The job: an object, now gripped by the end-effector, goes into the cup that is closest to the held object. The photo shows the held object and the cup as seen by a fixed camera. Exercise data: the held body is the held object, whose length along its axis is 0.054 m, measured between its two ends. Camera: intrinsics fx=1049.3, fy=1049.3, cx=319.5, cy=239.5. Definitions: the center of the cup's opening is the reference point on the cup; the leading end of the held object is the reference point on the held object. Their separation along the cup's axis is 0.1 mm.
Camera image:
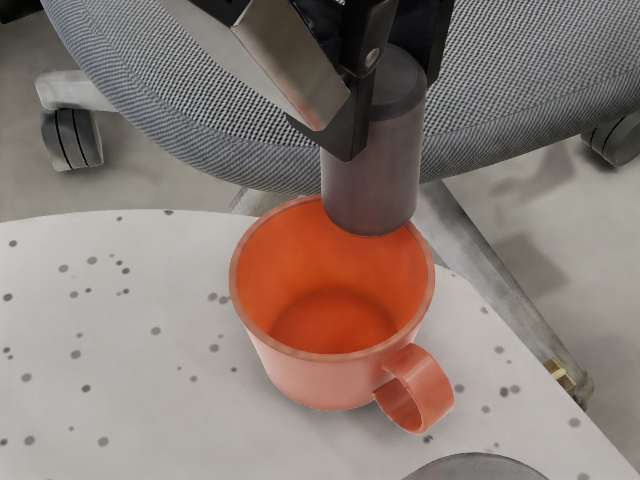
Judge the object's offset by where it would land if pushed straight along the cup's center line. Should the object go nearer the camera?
Yes
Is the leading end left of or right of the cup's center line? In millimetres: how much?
11.0 mm right
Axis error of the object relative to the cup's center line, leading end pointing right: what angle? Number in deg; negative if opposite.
0
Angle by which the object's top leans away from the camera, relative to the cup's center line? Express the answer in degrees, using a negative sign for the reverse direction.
0
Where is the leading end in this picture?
[369, 206]
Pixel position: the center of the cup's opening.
[331, 271]
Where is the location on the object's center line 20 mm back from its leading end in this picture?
[370, 161]
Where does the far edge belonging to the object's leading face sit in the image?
[368, 174]
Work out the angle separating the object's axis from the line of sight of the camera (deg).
39
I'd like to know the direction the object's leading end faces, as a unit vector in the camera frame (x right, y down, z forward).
[0.02, 0.61, 0.79]
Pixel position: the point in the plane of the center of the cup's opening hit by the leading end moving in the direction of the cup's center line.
[369, 207]
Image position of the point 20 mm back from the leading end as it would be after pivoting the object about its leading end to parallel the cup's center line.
[370, 161]
